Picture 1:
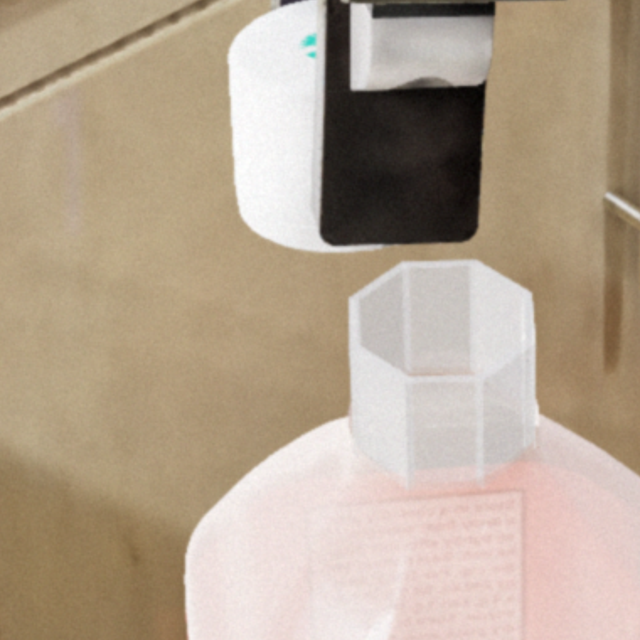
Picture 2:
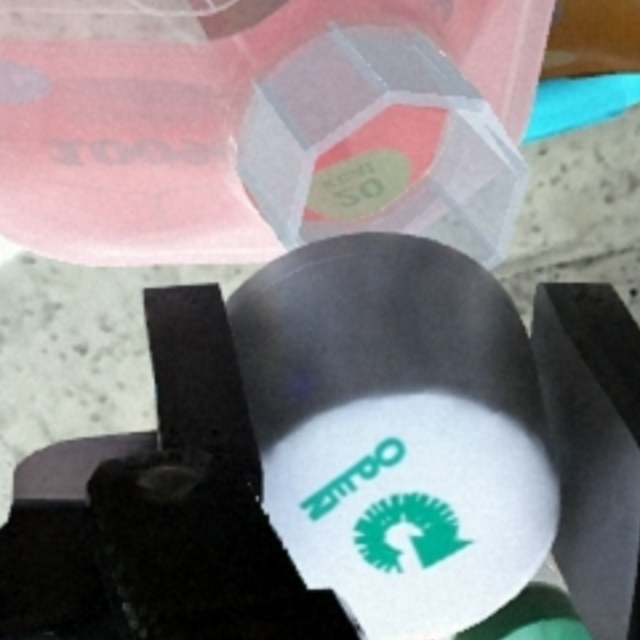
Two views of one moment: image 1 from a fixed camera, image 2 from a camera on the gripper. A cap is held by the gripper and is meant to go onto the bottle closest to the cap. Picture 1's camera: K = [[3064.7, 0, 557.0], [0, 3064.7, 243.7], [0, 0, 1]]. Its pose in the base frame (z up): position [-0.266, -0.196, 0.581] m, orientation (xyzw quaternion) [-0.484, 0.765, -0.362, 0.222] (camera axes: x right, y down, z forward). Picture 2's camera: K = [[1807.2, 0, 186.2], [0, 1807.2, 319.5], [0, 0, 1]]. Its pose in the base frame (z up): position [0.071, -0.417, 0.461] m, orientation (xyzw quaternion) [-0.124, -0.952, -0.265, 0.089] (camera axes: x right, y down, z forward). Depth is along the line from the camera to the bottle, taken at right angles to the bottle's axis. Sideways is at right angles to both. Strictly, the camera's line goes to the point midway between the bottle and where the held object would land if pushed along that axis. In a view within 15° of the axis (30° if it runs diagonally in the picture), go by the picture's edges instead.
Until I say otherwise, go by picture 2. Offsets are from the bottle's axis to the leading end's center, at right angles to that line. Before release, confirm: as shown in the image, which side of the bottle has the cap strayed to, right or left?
Left

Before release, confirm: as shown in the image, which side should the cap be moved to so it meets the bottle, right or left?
Right

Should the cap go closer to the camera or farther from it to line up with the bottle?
Closer

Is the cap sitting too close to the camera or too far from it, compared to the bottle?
Too far
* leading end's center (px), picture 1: (357, 192)
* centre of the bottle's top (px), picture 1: (441, 319)
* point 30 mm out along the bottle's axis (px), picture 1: (438, 148)
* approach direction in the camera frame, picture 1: [-0.01, 0.77, 0.64]
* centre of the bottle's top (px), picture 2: (407, 208)
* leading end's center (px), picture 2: (361, 375)
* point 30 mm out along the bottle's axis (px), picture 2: (519, 351)
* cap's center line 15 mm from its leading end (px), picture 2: (383, 467)
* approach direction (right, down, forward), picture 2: [-0.24, -0.48, 0.84]
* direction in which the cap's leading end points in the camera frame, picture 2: [-0.05, -0.53, 0.85]
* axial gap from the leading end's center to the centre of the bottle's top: 16.4 mm
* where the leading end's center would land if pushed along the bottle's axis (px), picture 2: (312, 296)
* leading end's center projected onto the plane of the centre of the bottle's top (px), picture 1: (361, 284)

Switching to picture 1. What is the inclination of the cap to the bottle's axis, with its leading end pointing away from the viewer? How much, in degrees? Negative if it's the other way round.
-9.9
